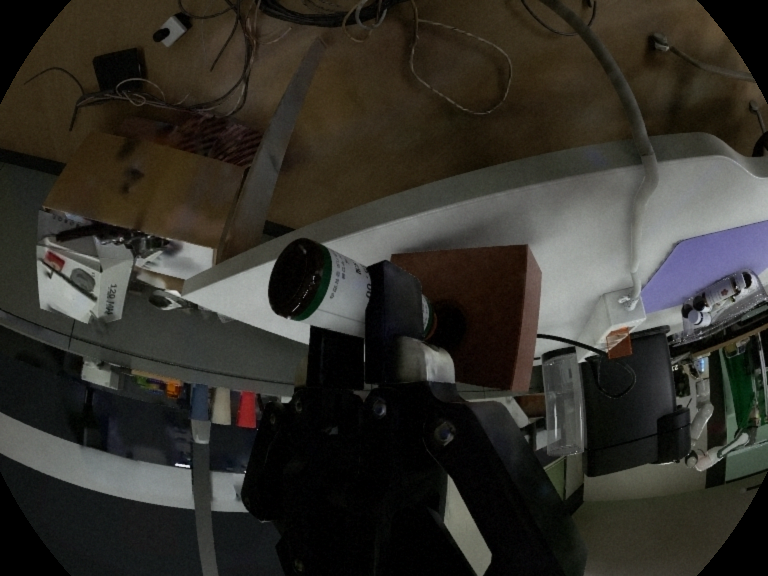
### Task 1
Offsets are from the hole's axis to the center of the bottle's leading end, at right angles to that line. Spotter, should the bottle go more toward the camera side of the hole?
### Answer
No
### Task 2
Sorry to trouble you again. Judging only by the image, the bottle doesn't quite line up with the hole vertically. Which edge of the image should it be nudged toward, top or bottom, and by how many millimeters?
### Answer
Top, 2.2 mm
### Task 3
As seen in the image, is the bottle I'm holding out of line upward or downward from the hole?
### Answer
downward
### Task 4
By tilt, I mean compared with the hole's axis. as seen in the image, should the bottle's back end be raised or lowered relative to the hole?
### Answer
it should be raised.
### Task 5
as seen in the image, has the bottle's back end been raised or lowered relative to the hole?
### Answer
it's been lowered.
